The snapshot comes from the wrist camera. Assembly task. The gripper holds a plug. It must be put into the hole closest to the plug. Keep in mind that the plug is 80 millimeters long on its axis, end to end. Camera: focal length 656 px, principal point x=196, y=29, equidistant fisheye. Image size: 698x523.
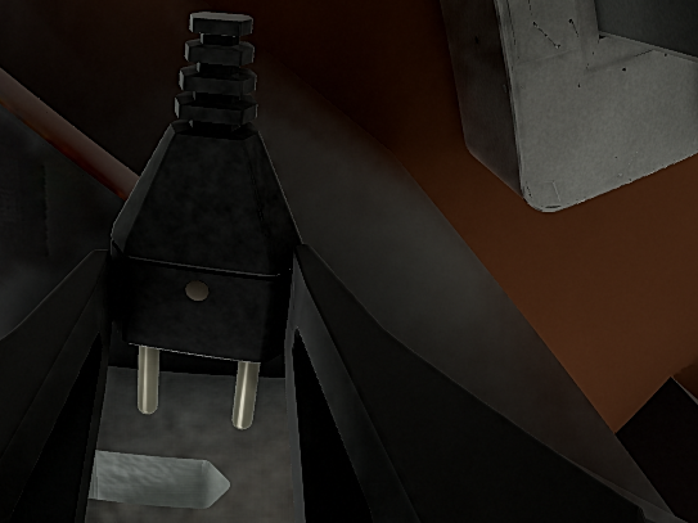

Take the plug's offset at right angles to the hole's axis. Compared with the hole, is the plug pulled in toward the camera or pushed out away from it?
Pushed out

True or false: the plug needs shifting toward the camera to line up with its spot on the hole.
True

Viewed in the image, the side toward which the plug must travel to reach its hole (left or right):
Left

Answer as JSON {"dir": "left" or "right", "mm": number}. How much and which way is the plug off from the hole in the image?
{"dir": "right", "mm": 8.7}
